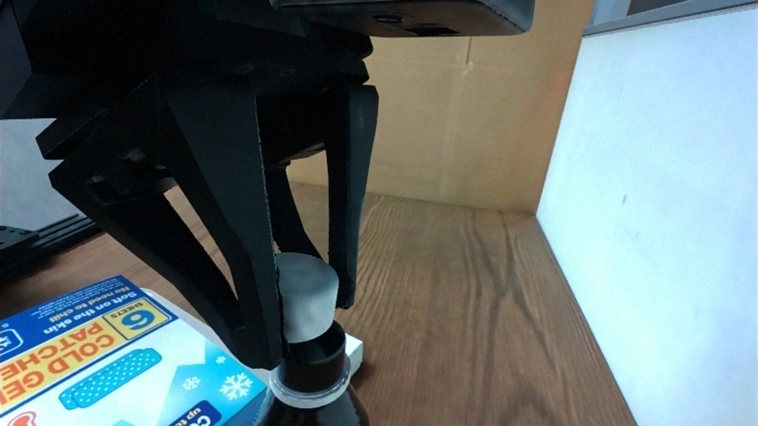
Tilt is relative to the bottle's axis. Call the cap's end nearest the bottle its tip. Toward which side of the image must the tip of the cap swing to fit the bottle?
Right
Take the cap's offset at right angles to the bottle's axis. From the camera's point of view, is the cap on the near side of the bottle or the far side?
The near side.
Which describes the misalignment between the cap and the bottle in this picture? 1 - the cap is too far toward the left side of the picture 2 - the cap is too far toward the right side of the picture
1
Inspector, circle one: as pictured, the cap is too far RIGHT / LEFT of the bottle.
Left
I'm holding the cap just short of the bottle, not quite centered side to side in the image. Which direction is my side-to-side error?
Leftward.
